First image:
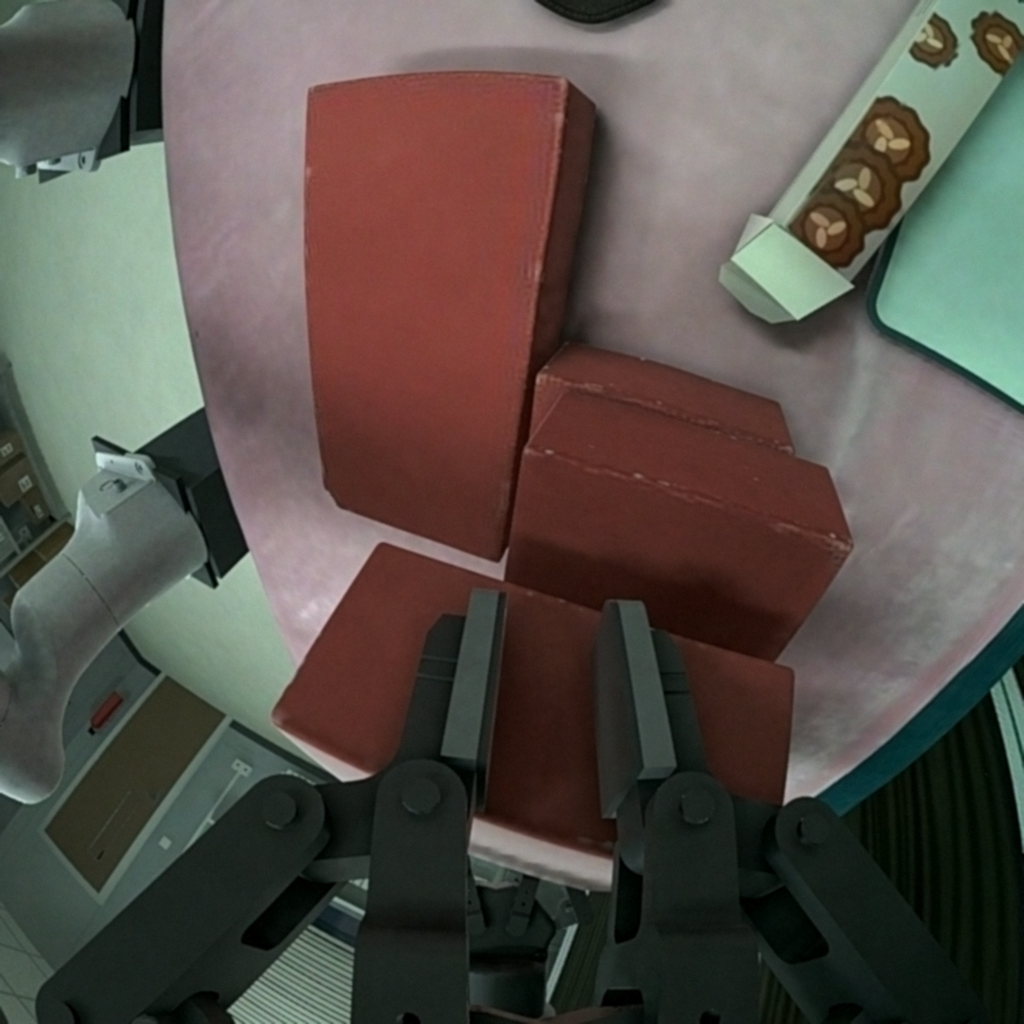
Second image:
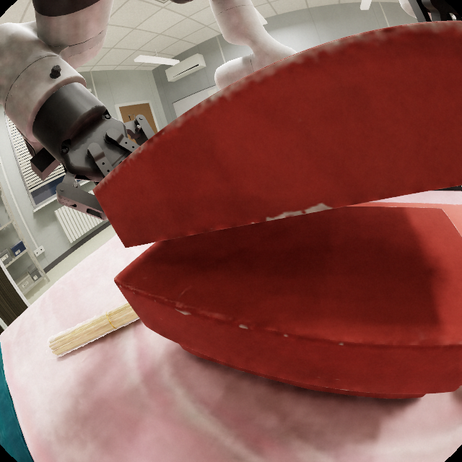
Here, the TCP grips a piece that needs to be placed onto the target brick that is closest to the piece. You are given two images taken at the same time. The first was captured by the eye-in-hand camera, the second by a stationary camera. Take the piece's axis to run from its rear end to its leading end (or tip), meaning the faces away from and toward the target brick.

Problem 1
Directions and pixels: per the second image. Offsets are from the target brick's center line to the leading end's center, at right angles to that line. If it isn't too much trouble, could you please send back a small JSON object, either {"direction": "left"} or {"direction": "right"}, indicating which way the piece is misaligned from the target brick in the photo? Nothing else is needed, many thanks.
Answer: {"direction": "right"}

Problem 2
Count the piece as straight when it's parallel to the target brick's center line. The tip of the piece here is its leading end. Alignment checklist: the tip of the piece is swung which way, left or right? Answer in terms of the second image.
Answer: right

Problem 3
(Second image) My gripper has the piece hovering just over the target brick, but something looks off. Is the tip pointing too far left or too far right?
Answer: Too far right.

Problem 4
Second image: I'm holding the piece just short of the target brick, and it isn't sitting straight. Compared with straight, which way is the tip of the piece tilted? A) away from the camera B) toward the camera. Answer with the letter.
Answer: B

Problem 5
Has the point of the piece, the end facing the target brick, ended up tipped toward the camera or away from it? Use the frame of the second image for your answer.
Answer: Toward the camera

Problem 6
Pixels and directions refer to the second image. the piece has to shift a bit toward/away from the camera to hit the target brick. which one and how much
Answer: toward, 19.9 mm

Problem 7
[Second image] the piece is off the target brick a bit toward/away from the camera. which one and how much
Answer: away, 19.9 mm
